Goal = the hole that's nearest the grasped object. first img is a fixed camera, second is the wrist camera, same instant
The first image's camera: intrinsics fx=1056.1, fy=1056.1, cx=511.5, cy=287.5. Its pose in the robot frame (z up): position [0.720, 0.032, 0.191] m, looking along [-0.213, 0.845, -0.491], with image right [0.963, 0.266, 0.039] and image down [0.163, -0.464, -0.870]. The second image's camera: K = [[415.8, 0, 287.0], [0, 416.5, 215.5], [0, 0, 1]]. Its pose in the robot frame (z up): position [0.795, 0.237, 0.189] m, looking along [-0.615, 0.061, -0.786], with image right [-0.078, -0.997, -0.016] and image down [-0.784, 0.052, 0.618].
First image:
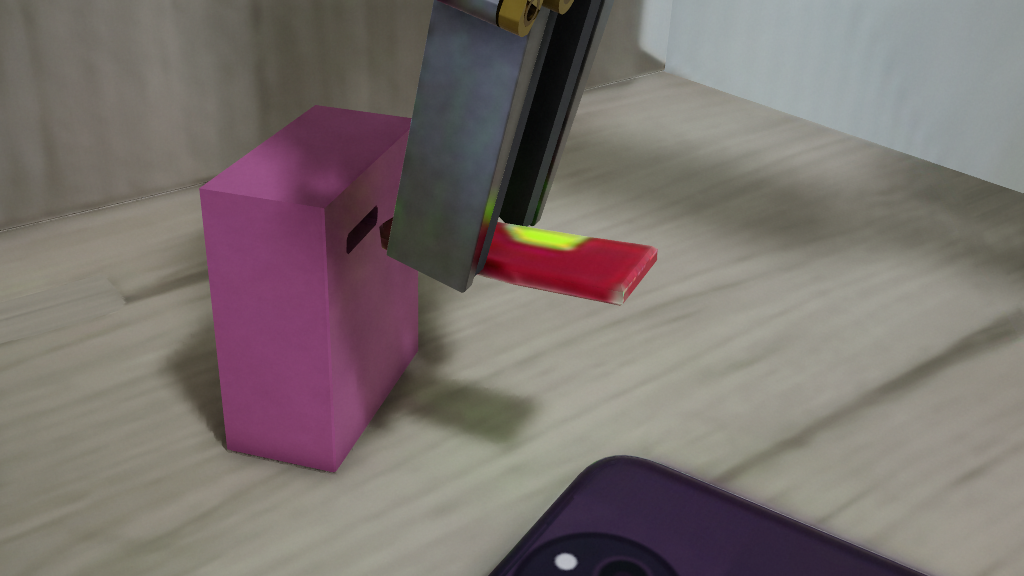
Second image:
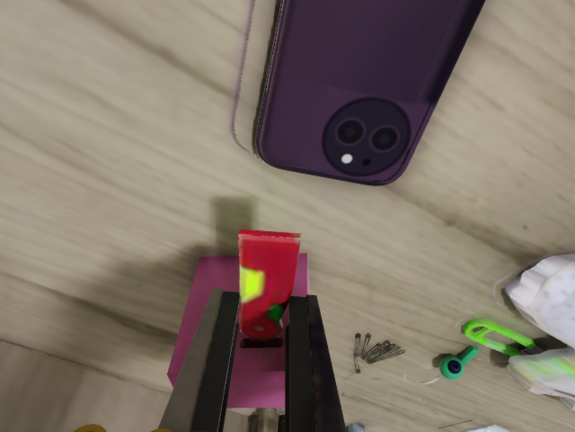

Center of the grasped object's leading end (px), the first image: (384, 227)
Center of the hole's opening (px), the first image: (362, 229)
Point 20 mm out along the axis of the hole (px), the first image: (433, 240)
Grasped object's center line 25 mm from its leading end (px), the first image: (469, 242)
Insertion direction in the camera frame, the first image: [-0.96, -0.16, 0.21]
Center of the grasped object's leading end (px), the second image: (259, 337)
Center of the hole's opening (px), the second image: (261, 342)
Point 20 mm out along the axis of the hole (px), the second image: (256, 317)
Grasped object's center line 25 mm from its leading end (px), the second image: (262, 307)
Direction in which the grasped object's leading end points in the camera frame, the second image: [-0.09, 0.74, 0.67]
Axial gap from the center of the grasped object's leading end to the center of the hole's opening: 6.4 mm
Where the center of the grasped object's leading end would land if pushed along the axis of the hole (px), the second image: (261, 345)
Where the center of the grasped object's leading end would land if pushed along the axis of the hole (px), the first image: (362, 223)
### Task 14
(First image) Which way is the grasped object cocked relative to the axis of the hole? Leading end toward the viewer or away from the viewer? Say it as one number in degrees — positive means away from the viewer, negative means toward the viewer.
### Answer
+11
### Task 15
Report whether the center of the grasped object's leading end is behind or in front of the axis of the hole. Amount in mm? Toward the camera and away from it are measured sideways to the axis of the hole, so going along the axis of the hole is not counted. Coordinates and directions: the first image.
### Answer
0.8 mm in front
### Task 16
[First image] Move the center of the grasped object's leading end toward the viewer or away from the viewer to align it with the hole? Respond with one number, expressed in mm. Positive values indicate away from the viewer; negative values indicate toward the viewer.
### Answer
+0.8
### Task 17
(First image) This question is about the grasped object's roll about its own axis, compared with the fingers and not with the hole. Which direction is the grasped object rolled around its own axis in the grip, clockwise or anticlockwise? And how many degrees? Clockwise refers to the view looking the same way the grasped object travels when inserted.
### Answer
2 degrees anticlockwise
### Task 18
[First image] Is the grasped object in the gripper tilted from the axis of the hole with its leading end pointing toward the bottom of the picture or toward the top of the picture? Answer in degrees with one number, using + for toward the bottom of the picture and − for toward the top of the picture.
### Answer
-1
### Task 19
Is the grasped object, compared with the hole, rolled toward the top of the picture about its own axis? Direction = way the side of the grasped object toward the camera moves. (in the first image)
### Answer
No
